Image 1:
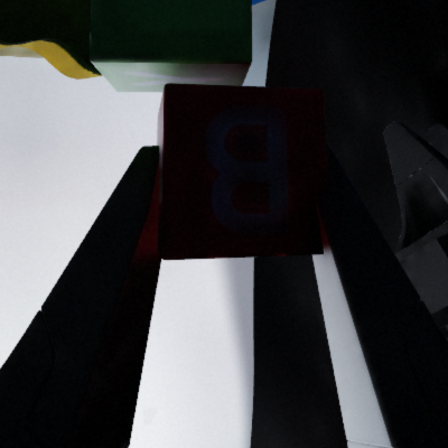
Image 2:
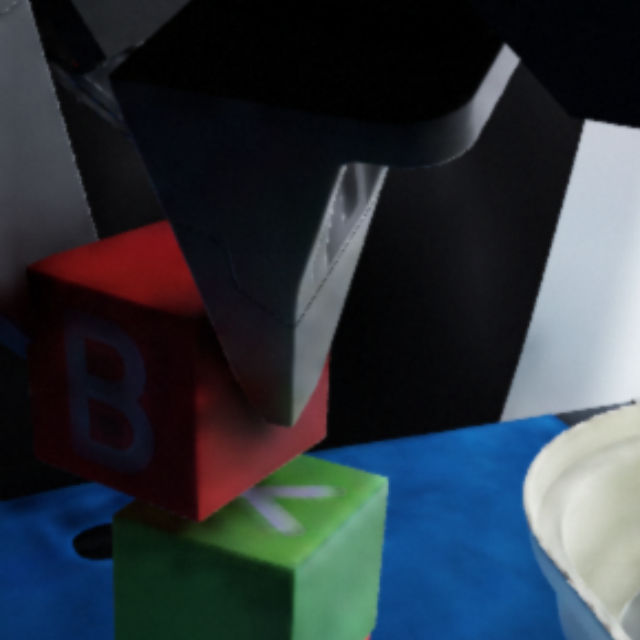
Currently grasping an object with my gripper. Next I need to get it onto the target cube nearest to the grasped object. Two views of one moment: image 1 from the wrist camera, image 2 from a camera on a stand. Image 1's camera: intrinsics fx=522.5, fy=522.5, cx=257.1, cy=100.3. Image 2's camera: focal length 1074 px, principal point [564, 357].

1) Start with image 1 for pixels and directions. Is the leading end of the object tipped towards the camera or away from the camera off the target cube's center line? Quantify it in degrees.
2 degrees away
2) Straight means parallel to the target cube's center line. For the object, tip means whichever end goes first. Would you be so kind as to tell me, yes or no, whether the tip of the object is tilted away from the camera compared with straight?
Yes
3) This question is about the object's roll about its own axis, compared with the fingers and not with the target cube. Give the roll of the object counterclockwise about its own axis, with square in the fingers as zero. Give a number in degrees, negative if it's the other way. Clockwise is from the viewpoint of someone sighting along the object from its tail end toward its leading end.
-12
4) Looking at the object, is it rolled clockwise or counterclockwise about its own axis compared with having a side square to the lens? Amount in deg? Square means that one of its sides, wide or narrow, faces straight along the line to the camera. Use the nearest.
10 degrees clockwise
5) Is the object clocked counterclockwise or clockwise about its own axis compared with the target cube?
Clockwise
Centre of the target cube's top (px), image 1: [175, 79]
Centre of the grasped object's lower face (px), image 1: [232, 101]
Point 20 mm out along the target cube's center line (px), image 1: [174, 177]
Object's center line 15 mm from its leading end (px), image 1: [233, 175]
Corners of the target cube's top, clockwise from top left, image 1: [86, 61], [253, 63], [241, 93], [114, 92]
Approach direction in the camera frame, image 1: [-0.01, -0.99, 0.17]
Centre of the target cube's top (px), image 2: [259, 494]
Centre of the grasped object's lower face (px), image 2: [187, 448]
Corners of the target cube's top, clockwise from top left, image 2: [108, 513], [227, 431], [391, 476], [297, 570]
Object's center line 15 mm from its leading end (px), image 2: [186, 358]
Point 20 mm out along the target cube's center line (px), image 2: [264, 372]
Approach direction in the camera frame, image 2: [-0.14, 0.92, 0.37]
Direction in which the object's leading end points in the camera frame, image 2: [-0.13, 0.90, 0.41]
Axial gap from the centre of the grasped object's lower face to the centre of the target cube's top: 5 mm
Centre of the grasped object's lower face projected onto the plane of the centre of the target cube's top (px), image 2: [187, 476]
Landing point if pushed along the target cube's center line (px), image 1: [232, 79]
